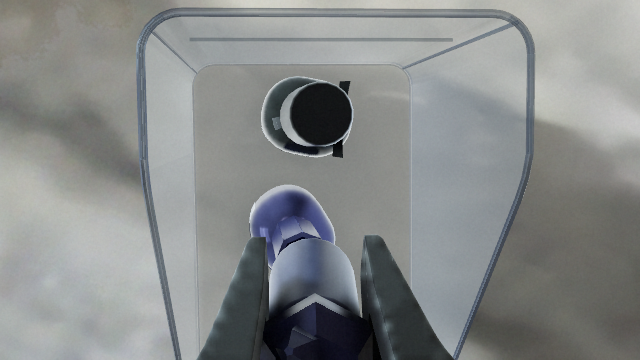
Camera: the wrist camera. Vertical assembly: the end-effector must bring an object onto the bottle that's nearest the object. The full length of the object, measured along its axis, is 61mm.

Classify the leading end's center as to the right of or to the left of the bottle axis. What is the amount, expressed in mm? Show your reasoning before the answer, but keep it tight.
Leading end at (312, 278), bottle at (303, 258)
Gap along the axis ≈ 35.0 mm
Pushed straight on, it lands at (302, 252)
Its miss has a component of 0.6 px left
Scale that way ≈ 3.36 px/mm
Offset = 0.6 / 3.36 = 0.2 mm
Answer: 0.2 mm left

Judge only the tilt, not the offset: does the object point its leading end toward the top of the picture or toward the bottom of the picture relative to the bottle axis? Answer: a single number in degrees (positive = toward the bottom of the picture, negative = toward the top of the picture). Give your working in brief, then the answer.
Leading end at (312, 278)
30 mm back along its center line: (314, 323)
If it were straight, that would be at (324, 309)
The difference has a component of 13.8 px toward the bottom of the picture
At about 4.82 px/mm, that's 13.8 / 4.82 = 2.9 mm
Its back end leans asin(2.9 / 30) = 6° that way, so its leading end points toward the top of the picture
Answer: -6

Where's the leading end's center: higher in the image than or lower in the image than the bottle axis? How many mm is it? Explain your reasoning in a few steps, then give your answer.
Leading end at (312, 278), bottle at (303, 258)
Gap along the axis ≈ 35.0 mm
Pushed straight on, it lands at (302, 252)
Its miss has a component of 6.0 px toward the top of the picture
Scale that way ≈ 3.33 px/mm
Offset = 6.0 / 3.33 = 1.8 mm
Answer: 1.8 mm higher

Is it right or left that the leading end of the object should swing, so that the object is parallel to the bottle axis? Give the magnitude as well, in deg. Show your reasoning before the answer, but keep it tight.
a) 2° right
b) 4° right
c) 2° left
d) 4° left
Leading end at (312, 278)
30 mm back along its center line: (314, 323)
If it were straight, that would be at (324, 309)
The difference has a component of 9.6 px left
At about 4.88 px/mm, that's 9.6 / 4.88 = 2.0 mm
Its back end leans asin(2.0 / 30) = 4° that way, so its leading end points right
Answer: d
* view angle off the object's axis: 18°
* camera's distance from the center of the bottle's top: 20.7 cm
